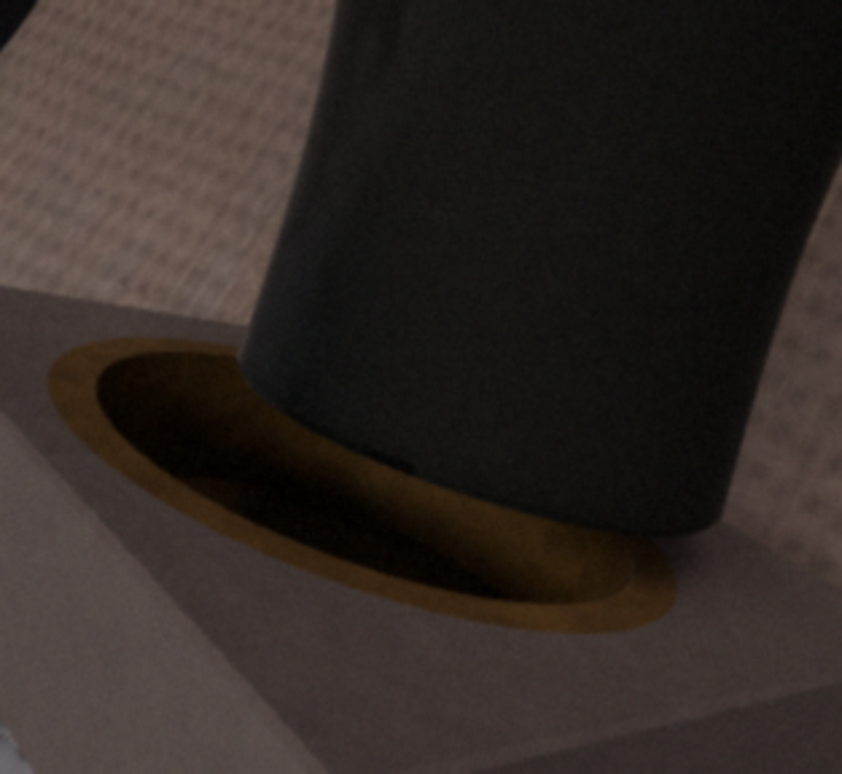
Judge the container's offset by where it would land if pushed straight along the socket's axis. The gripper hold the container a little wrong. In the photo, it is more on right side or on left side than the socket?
Right side

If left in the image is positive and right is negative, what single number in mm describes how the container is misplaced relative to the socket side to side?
-13.7 mm

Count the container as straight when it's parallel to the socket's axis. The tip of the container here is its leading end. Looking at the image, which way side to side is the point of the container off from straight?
Right

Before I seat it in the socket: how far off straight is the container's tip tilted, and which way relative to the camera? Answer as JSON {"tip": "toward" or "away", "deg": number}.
{"tip": "toward", "deg": 2}

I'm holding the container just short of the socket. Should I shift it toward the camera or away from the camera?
I should shift it toward the camera.

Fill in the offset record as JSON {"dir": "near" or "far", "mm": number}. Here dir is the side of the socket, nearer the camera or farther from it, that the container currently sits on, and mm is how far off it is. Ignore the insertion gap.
{"dir": "far", "mm": 18.8}
